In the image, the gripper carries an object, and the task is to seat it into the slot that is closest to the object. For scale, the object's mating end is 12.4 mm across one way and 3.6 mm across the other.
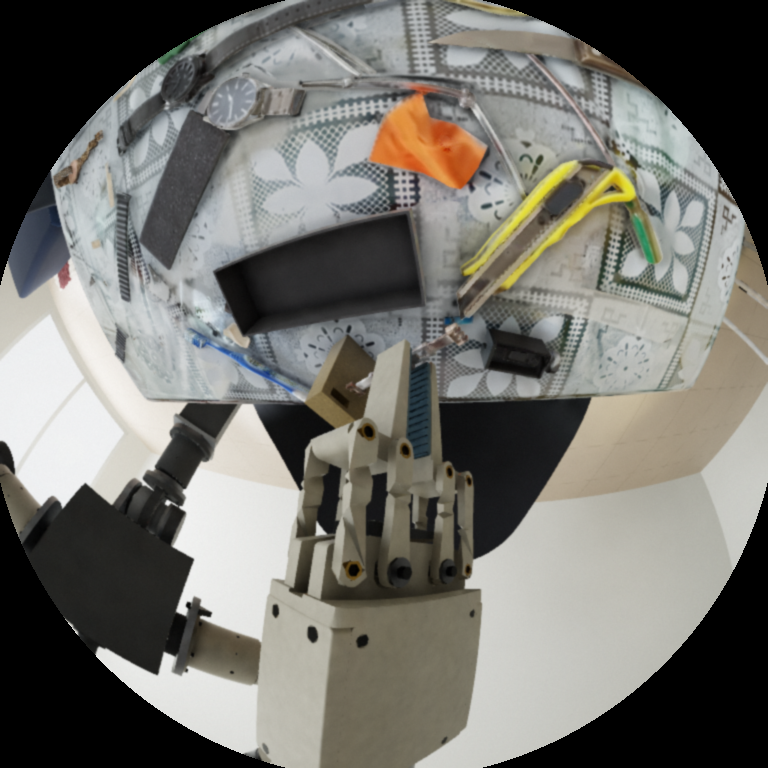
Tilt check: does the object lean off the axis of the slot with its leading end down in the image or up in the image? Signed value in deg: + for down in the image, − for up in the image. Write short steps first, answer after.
Leading end at [352, 390]
50 mm back along its center line: [412, 358]
If it were straight, that would be at [414, 354]
The difference has a component of 2.4 px down in the image
At about 1.8 px/mm, that's 2.4 / 1.8 = 1.3 mm
Its tail end leans asin(1.3 / 50) = 1° that way, so its leading end points up in the image
=> -1
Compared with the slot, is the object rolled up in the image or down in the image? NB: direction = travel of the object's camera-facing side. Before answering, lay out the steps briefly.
Across its leading end, its midline runs from [345, 386] to [359, 395]
Matched to the slot, that would run from [346, 384] to [359, 396]
So it's rolled about 13° down in the image
=> down
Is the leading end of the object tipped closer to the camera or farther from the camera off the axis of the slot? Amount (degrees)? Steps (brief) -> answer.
Leading end at [352, 390]
50 mm back along its center line: [412, 358]
If it were straight, that would be at [414, 354]
The difference has a component of 3.0 px closer to the camera
At about 0.67 px/mm, that's 3.0 / 0.67 = 4.5 mm
Its tail end leans asin(4.5 / 50) = 5° that way, so its leading end points farther from the camera
=> farther, 5°
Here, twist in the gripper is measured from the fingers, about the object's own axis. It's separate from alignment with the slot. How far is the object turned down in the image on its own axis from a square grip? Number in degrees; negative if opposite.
2
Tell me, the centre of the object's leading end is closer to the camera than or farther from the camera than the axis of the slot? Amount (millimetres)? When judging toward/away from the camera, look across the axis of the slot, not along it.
farther, 0.9 mm
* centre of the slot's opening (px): [340, 398]
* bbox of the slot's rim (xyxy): [330, 386, 349, 409]
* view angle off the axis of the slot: 50°
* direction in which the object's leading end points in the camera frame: [-0.73, 0.37, 0.58]
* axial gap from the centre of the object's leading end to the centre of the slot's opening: 11.5 mm
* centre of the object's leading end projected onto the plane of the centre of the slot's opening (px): [341, 397]
